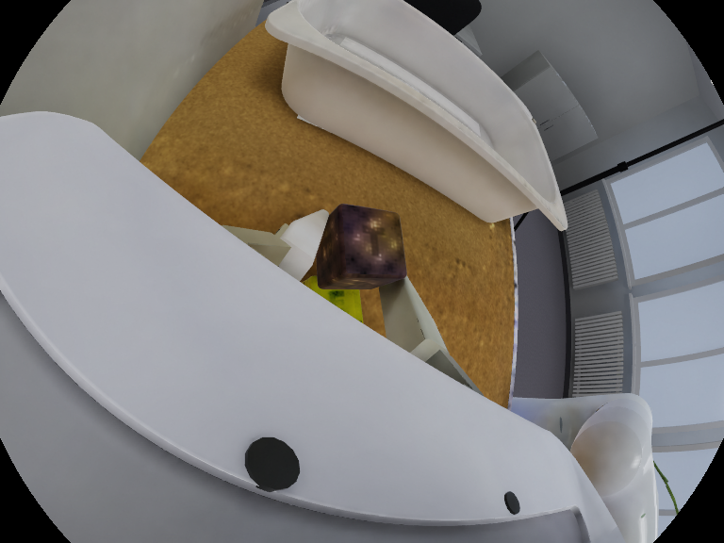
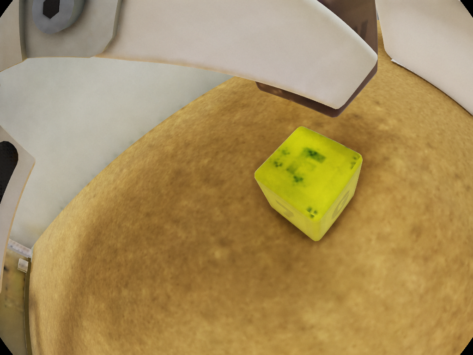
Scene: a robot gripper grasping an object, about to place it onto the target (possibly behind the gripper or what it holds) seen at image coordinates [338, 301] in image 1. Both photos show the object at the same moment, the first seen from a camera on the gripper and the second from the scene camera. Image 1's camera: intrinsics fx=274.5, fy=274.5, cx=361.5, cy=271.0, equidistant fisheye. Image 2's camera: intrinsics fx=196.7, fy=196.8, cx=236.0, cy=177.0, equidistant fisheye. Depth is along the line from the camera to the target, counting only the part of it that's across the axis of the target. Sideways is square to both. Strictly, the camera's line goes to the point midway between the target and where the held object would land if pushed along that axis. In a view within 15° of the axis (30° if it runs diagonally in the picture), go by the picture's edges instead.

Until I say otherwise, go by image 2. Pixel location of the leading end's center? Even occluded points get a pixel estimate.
(319, 80)
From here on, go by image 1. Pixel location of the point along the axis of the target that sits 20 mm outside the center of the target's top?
(351, 297)
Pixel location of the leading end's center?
(343, 259)
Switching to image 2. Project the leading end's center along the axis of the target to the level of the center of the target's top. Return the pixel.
(324, 127)
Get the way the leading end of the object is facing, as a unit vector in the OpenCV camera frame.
[0.37, 0.52, 0.77]
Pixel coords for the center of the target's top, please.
(308, 163)
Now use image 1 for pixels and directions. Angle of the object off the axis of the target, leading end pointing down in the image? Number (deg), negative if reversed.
0
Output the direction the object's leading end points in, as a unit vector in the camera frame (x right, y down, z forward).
[-0.48, 0.22, 0.85]
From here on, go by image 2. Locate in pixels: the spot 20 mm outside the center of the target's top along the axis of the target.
(302, 129)
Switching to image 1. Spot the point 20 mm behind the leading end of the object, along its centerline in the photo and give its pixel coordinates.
(359, 250)
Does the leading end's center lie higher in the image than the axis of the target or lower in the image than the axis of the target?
Higher
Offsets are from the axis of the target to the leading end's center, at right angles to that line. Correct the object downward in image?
Yes
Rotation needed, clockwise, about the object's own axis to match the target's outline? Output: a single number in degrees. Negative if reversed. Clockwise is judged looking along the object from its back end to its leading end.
-2
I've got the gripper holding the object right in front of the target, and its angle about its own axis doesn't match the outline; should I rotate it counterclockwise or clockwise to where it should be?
Rotate it 2° counterclockwise.
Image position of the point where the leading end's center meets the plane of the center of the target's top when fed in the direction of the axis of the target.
(327, 269)
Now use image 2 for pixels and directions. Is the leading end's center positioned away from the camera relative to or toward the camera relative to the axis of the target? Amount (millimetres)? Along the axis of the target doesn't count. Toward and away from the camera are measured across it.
Away, 20.5 mm
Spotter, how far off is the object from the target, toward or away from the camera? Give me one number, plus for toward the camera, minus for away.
-20.5 mm
